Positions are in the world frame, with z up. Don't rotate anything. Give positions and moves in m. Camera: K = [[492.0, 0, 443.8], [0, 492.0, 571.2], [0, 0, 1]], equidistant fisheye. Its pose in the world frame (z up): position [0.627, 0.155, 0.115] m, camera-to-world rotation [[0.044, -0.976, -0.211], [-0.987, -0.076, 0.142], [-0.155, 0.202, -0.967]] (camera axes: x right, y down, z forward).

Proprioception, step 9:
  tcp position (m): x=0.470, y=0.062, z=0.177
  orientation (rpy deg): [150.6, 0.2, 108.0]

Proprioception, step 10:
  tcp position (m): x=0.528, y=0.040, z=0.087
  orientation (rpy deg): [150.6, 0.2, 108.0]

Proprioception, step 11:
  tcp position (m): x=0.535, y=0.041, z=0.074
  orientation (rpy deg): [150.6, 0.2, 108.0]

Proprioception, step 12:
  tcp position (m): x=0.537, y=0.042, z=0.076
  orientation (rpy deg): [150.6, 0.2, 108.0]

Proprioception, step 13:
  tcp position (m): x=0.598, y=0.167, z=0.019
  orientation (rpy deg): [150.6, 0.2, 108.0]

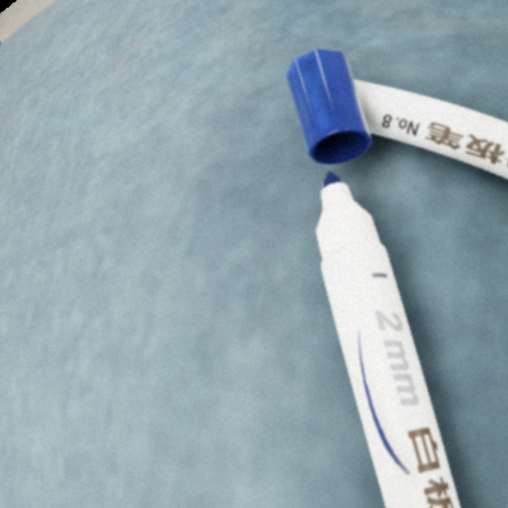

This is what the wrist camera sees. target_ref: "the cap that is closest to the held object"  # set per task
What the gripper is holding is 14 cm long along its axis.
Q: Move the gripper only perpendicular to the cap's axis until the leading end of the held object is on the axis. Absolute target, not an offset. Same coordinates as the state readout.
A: x=0.599, y=0.163, z=0.020
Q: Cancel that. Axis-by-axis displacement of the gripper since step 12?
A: x=0.061, y=0.125, z=-0.057
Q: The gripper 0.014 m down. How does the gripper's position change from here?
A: x=0.000, y=0.000, z=-0.014
